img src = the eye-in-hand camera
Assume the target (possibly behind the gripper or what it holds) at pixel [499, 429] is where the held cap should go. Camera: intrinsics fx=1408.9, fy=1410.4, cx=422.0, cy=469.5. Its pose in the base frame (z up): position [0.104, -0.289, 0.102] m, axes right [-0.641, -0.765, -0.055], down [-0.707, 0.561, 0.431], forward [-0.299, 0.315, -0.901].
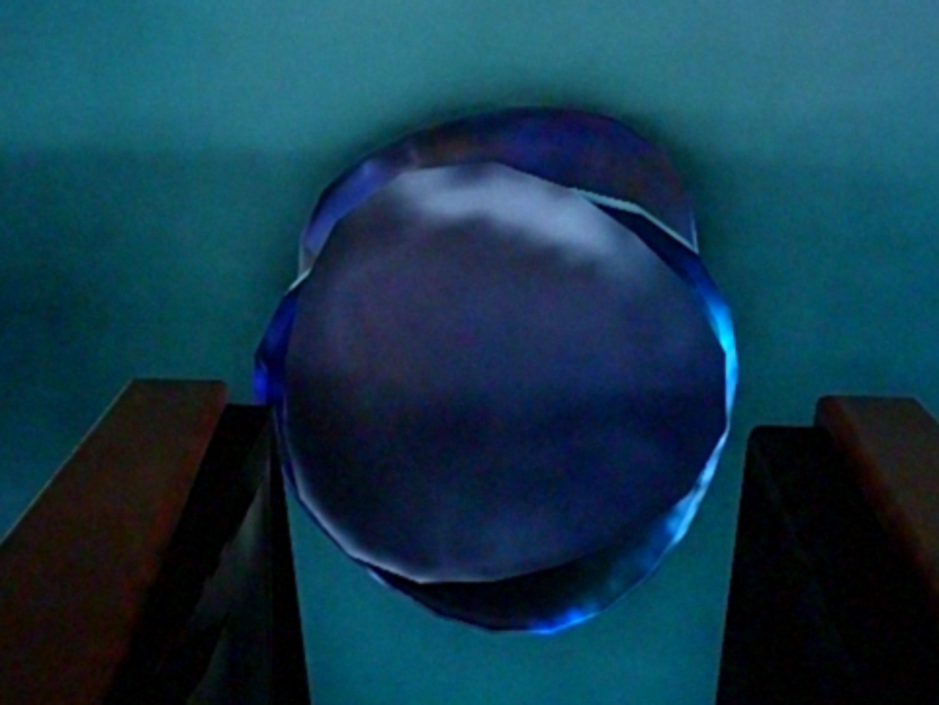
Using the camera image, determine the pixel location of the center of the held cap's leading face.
(492, 384)
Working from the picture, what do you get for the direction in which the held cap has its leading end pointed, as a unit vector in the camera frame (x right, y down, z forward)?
[0.03, -0.43, 0.90]
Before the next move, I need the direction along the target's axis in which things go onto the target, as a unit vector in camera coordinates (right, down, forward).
[0.05, -0.43, 0.90]
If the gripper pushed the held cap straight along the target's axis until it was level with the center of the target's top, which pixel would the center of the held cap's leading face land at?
(493, 363)
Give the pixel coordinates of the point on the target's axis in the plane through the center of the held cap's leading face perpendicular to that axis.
(498, 451)
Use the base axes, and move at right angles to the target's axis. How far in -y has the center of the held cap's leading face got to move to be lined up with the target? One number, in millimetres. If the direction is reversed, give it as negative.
-1.9
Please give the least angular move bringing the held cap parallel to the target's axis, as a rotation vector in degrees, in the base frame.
[-1, 1, 0]
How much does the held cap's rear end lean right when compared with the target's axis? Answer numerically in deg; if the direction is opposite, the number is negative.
+2
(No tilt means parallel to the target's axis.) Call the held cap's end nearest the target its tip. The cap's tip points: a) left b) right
a
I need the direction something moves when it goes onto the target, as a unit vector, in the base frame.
[0.00, 0.00, -1.00]
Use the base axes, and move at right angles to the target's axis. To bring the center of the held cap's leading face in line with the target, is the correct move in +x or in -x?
-x
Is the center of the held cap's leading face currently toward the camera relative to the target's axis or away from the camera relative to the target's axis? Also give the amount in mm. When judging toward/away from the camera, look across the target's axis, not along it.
Toward, 3.4 mm
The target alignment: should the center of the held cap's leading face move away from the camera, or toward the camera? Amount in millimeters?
Away, 3.4 mm
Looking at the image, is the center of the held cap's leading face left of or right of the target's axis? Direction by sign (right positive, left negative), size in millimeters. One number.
-0.3
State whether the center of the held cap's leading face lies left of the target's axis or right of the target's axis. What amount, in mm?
Left, 0.3 mm
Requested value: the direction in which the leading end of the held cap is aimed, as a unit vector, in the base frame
[0.02, 0.02, -1.00]
